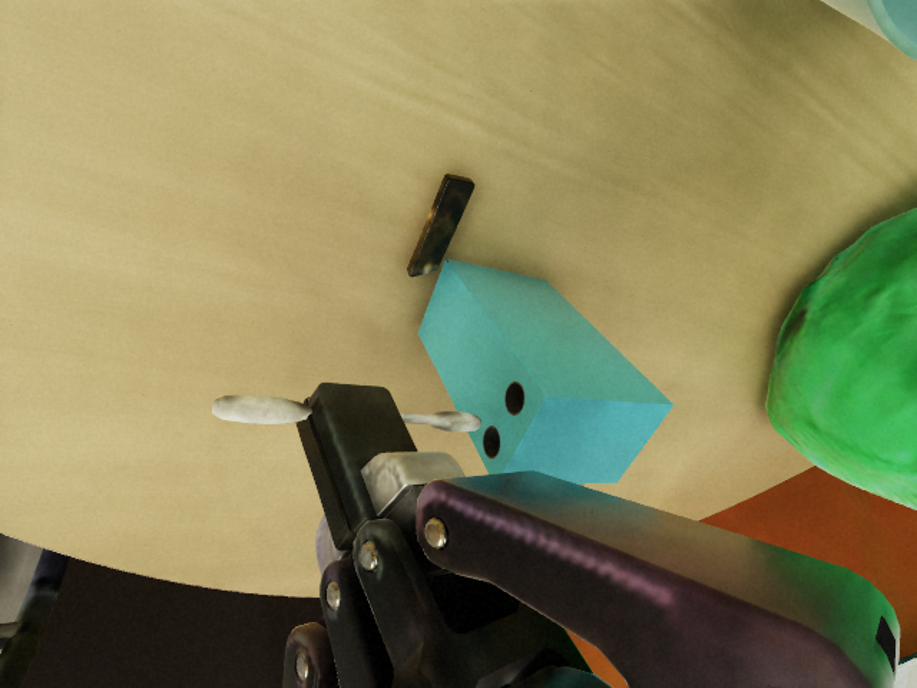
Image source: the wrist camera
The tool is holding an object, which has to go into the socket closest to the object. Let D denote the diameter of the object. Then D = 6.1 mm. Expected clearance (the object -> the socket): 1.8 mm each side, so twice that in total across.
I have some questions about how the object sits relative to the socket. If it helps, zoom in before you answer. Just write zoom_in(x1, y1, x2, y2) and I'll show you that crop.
zoom_in(390, 340, 540, 490)
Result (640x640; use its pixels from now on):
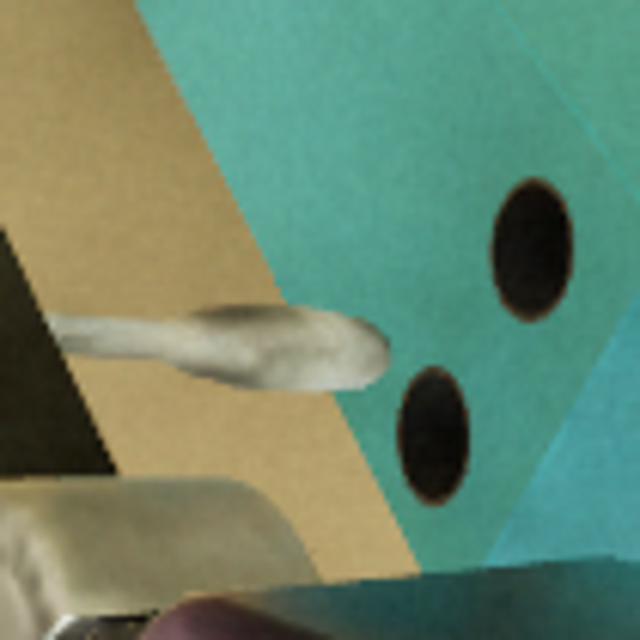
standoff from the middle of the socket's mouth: 6.2 mm
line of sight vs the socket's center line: 57.0°
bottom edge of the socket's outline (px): (432, 500)
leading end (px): (381, 354)
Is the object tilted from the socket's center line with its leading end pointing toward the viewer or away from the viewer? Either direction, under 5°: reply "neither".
away
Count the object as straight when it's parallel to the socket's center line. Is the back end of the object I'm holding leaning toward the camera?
Yes.
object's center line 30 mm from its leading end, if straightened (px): (14, 342)
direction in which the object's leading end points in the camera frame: [0.72, 0.16, 0.68]
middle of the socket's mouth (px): (432, 436)
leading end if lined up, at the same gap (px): (365, 435)
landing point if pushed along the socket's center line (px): (448, 356)
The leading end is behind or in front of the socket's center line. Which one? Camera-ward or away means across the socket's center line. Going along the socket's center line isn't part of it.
in front
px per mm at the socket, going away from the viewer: 7.0
